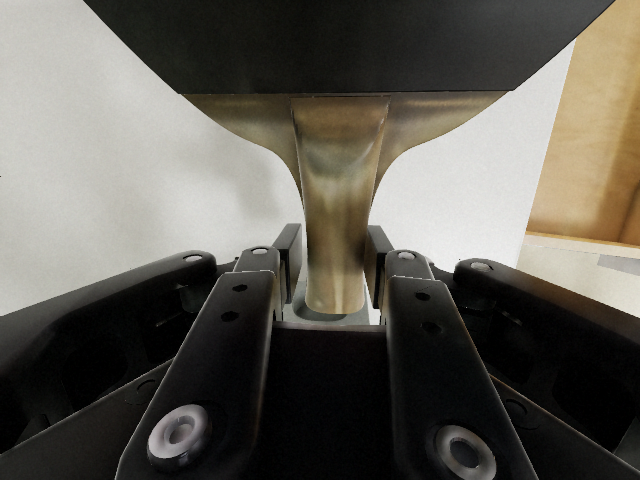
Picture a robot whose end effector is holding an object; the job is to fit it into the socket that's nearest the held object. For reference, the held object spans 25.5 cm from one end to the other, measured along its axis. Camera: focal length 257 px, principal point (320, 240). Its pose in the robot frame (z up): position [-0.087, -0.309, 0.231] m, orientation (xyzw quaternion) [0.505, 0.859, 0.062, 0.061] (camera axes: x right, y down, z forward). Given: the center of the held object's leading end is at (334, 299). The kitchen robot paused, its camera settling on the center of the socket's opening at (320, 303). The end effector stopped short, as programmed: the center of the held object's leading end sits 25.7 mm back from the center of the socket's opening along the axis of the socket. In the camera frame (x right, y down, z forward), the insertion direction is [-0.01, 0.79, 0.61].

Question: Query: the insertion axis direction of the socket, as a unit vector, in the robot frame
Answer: [0.79, 0.40, -0.47]
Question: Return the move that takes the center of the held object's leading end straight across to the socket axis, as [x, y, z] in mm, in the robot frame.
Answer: [-3.2, -10.8, -14.6]
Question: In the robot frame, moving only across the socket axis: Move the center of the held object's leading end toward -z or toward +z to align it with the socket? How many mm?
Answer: 15 mm -z
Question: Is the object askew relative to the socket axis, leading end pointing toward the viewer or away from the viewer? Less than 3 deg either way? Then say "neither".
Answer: away
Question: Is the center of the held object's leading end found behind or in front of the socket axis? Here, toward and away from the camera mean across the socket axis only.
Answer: in front
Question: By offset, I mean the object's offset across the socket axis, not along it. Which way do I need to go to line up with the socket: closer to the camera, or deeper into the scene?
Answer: Deeper into the scene.
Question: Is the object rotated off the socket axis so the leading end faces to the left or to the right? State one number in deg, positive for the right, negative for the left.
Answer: 1
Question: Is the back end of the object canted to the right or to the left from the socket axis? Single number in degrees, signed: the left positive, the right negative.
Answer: 1
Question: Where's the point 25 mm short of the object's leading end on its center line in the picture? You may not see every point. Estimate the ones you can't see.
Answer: (335, 268)
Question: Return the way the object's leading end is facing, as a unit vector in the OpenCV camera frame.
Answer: [0.02, 0.75, 0.66]
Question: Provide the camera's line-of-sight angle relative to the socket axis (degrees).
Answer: 38
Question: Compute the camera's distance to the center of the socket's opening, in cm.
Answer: 17.7 cm
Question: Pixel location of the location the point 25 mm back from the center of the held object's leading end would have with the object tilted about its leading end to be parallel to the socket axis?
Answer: (336, 266)
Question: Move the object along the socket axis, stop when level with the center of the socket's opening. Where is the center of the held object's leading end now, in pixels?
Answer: (332, 326)
